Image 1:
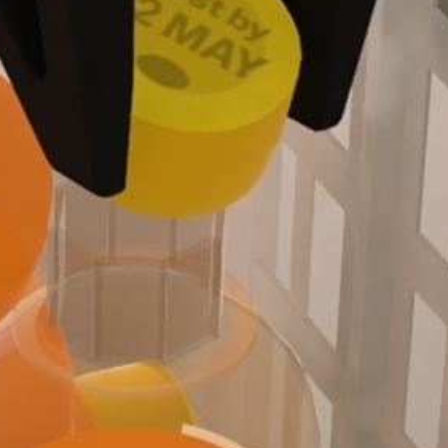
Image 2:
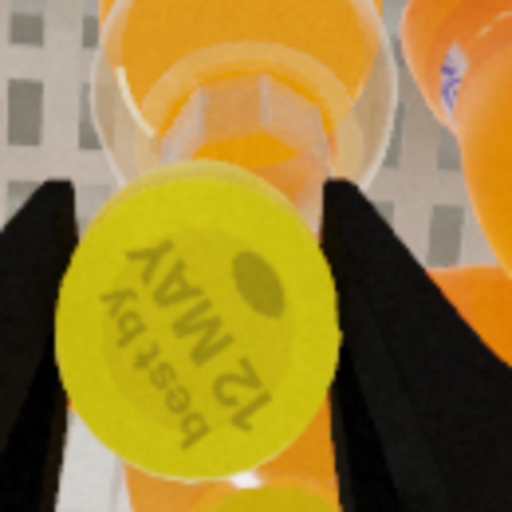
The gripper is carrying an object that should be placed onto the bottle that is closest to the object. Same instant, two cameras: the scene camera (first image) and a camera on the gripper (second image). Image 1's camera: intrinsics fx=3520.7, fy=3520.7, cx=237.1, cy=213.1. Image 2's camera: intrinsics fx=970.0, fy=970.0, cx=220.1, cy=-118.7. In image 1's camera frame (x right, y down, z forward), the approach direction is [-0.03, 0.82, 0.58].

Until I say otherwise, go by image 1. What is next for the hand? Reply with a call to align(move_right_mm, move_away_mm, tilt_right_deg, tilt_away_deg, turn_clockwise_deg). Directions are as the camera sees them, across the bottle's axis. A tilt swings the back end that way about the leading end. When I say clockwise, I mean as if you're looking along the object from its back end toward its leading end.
align(-2.9, -7.2, -9, 19, 0)
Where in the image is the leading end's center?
(162, 126)
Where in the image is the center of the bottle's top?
(137, 212)
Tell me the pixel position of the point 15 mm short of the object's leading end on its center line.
(184, 52)
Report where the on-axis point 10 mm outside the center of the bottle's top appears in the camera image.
(139, 145)
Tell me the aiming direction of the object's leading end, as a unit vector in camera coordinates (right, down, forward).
[-0.19, 0.57, 0.80]
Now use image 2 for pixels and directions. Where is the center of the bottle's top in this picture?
(249, 208)
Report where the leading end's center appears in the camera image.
(198, 284)
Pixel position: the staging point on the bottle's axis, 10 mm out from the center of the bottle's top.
(252, 255)
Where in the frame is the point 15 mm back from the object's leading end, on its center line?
(198, 319)
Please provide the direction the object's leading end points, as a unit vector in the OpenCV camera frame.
[-0.02, 0.18, 0.98]
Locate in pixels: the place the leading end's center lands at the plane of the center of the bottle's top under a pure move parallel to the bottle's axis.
(200, 245)
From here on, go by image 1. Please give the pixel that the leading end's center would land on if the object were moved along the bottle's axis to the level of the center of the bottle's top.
(161, 180)
